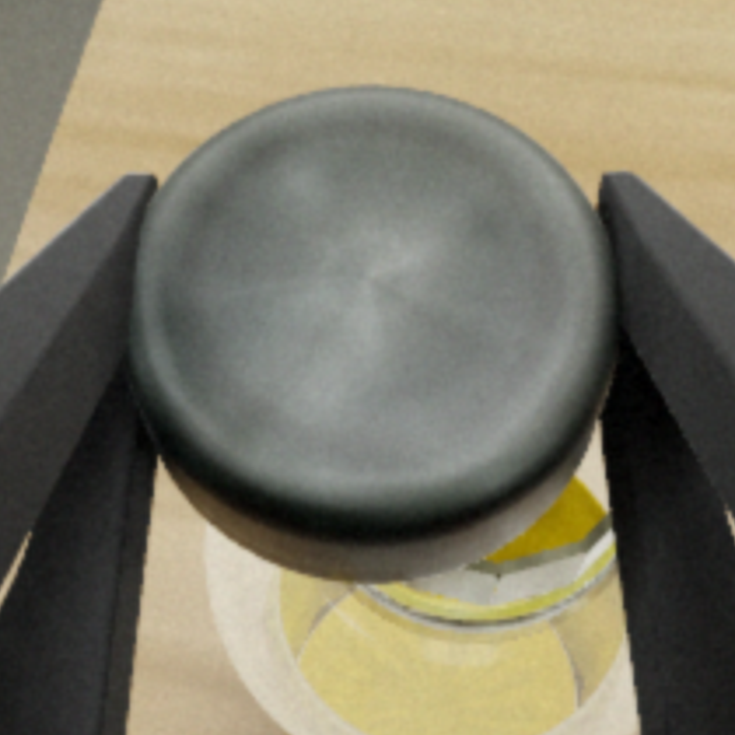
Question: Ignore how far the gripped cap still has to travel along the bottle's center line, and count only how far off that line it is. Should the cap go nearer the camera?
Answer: No
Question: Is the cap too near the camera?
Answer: Yes
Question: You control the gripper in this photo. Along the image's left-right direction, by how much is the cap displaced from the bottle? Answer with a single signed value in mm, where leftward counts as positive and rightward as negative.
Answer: +12 mm
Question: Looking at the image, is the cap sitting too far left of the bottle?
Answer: Yes
